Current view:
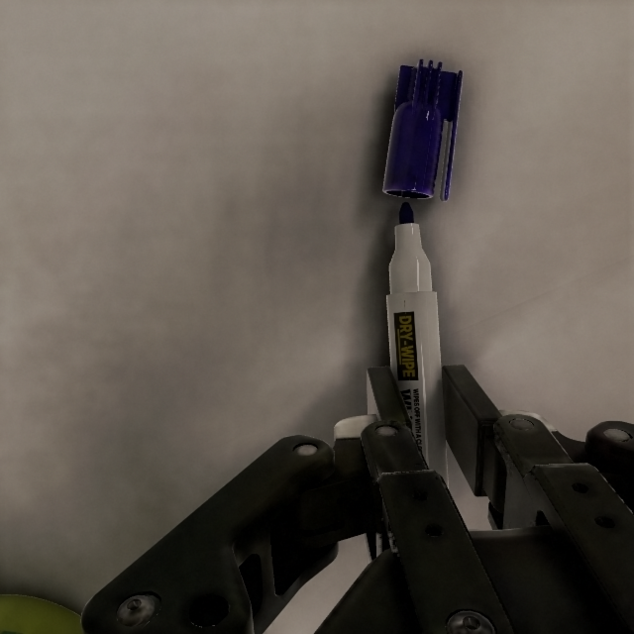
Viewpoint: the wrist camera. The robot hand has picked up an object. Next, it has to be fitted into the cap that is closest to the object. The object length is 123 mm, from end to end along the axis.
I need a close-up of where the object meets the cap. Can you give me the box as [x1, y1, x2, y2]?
[340, 170, 480, 310]
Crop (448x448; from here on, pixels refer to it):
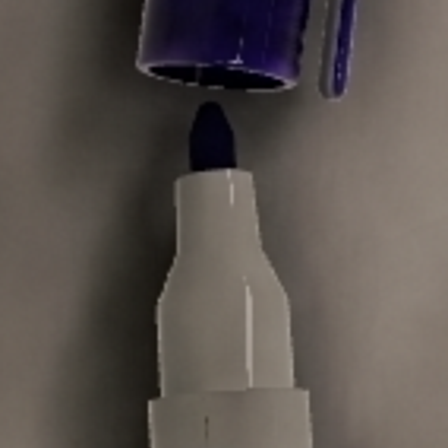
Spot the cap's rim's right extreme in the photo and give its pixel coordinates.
[285, 84]
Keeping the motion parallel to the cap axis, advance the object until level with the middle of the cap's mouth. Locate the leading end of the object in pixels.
[212, 75]
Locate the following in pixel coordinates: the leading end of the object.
[209, 100]
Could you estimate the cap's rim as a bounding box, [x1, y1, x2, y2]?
[147, 63, 285, 89]
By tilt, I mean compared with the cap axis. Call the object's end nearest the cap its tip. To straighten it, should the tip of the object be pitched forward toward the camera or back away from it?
The tip should be pitched forward toward the camera.
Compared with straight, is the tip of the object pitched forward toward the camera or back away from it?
The tip is pitched back away from the camera.
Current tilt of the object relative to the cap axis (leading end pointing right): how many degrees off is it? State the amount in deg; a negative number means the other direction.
-12
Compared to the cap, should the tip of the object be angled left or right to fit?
Right.
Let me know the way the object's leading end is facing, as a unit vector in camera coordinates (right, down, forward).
[-0.05, -1.00, 0.05]
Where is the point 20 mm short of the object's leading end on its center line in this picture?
[222, 308]
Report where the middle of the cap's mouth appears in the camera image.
[216, 76]
